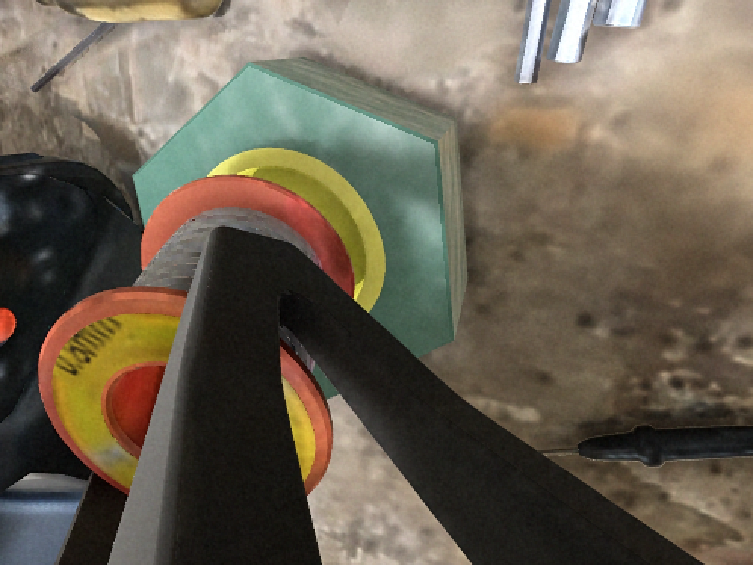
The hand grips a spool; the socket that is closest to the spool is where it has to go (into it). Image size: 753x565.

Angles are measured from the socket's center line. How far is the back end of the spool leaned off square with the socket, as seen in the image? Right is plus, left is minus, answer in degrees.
10.3°
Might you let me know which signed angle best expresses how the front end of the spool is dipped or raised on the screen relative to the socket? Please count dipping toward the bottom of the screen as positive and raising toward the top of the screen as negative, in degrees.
-10.0°
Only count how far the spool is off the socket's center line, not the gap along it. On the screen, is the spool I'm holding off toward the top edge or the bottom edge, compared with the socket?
top
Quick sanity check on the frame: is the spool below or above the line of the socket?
Above
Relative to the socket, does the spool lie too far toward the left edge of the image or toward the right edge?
It lies too far toward the right edge.
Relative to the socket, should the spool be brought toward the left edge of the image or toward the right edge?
It should be brought toward the left edge.
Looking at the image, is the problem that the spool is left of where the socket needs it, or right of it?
It's right of it.
